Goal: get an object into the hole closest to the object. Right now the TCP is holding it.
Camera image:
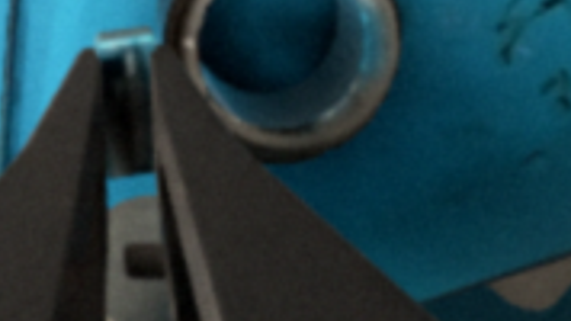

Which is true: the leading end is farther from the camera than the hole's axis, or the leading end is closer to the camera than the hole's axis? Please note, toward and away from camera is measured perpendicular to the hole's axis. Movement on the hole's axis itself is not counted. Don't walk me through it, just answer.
farther
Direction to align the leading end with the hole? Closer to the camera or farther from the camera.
closer
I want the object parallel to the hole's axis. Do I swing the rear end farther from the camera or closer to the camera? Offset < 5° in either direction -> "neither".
neither
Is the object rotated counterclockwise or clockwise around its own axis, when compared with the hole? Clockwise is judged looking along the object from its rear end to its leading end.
counterclockwise
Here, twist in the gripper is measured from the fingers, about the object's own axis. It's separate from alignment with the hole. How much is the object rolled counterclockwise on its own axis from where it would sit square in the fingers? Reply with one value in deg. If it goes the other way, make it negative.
7
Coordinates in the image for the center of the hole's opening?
[158, 260]
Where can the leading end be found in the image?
[131, 168]
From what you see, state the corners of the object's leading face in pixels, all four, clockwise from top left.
[103, 162], [155, 154], [160, 174], [106, 182]
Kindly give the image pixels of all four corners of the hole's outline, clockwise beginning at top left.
[124, 243], [189, 244], [194, 278], [126, 278]
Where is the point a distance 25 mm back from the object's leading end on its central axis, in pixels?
[125, 55]
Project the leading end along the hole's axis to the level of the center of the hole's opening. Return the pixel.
[129, 222]
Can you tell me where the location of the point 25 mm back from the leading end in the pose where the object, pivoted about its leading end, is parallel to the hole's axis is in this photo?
[135, 53]
